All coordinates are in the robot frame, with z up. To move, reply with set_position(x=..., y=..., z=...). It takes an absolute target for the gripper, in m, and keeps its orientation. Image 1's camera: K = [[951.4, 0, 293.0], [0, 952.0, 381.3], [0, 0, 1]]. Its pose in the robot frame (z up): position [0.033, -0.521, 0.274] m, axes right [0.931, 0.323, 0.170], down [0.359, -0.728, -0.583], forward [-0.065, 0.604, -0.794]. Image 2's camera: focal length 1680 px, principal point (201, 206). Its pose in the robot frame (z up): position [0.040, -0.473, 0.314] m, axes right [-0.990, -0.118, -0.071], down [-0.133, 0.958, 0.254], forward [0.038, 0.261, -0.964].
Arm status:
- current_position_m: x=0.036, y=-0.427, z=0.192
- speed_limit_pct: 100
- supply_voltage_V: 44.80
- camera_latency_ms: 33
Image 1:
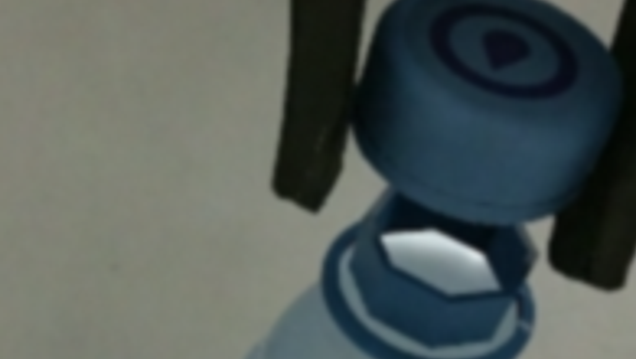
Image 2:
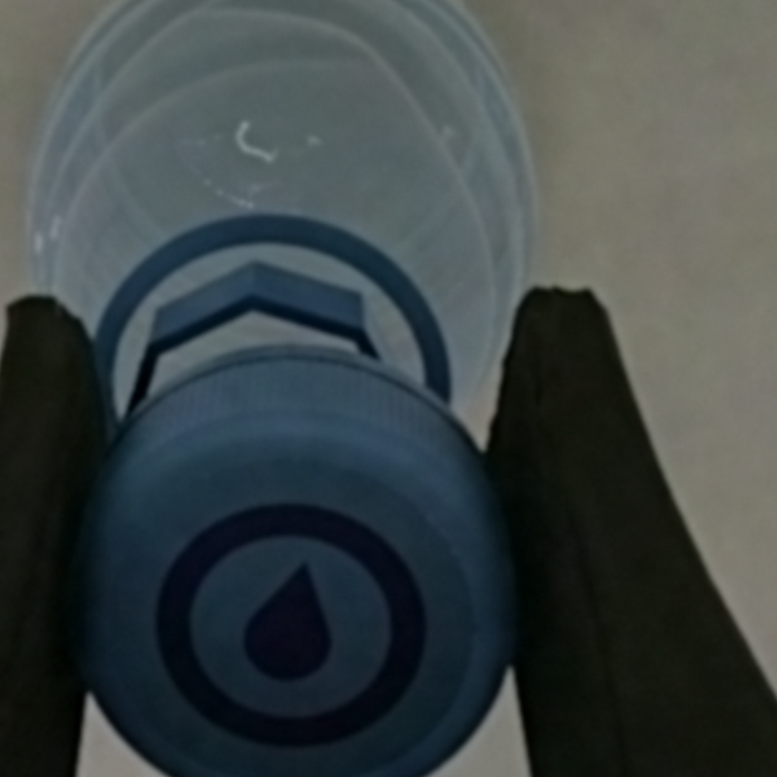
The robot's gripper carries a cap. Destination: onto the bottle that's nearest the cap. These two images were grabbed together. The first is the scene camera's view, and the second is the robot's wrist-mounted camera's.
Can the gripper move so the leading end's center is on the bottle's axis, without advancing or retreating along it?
set_position(x=0.039, y=-0.428, z=0.192)
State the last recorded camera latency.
33 ms
